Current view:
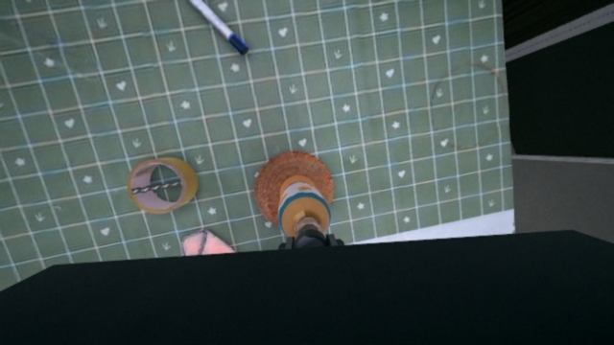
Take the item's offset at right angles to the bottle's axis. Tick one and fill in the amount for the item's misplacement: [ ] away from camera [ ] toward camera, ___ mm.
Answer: Away from camera, 6.4 mm

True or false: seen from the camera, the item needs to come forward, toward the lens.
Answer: True

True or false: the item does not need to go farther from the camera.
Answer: True
